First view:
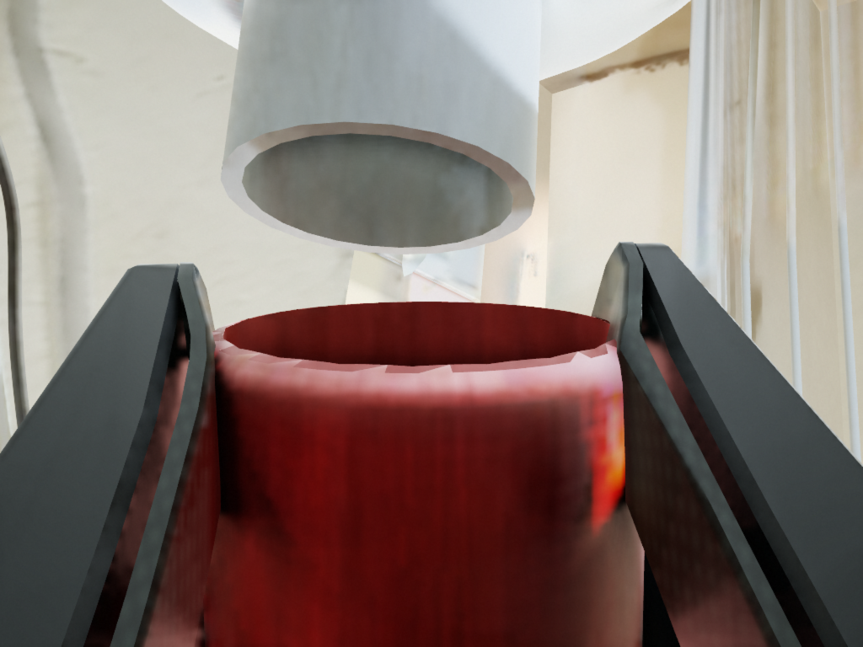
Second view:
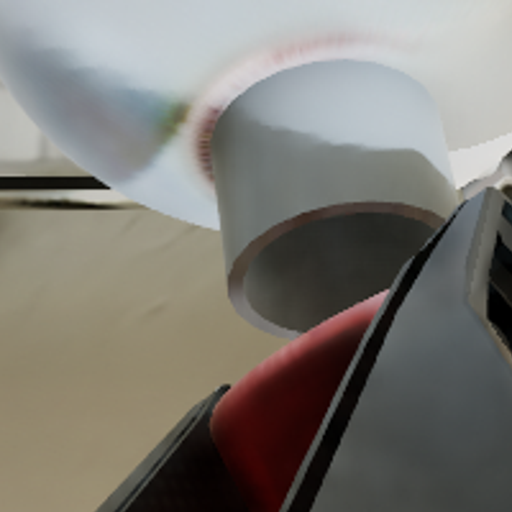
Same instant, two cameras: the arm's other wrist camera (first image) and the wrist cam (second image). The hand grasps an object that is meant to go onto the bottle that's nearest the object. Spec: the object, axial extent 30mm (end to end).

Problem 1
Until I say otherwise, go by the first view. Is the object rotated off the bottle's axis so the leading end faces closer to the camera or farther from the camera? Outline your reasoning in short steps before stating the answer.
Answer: If it were straight, the object would be seen about 73° from end-on
It's seen about 99° from end-on
Its tail end leans 99 - 73 = 26° farther from the camera, so its leading end points closer to the camera
Answer: closer
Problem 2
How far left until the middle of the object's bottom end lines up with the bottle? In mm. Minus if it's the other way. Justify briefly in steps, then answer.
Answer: Leading end at (420, 326), bottle at (377, 198)
Gap along the axis ≈ 11.2 mm
Pushed straight on, it lands at (431, 164)
Its miss has a component of 51.1 px right
Scale that way ≈ 14.46 px/mm
Offset = 51.1 / 14.46 = 3.5 mm
Answer: 3.5
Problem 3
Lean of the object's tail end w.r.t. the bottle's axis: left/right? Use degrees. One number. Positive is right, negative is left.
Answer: 5
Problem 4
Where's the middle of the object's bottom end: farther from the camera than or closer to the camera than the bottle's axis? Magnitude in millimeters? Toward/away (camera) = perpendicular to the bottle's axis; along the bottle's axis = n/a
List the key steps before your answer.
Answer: The first view: leading end at (420, 326), bottle at (377, 198)
The second view: leading end at (352, 342), bottle at (349, 277)
Let g be the gap along the axis, d the offset away from the first view's camera, and s the offset to the right in the first view
s ≈ 3.5 mm
In the first view it looks 7.7 mm out along the axis: 0.92 g + 0.4 d - 0.01 s = 7.7
In the second view it looks -0.6 mm across the axis (right is positive): 0.56 d + 0.83 s = -0.6
Solving: g = 11.1 mm, d = -6.3 mm
Answer: 6.3 mm closer
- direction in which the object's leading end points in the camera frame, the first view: [-0.01, -0.99, -0.16]
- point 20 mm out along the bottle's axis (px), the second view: (382, 471)
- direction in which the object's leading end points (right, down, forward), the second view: [-0.47, -0.87, 0.17]
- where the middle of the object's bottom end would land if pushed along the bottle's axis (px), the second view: (334, 233)
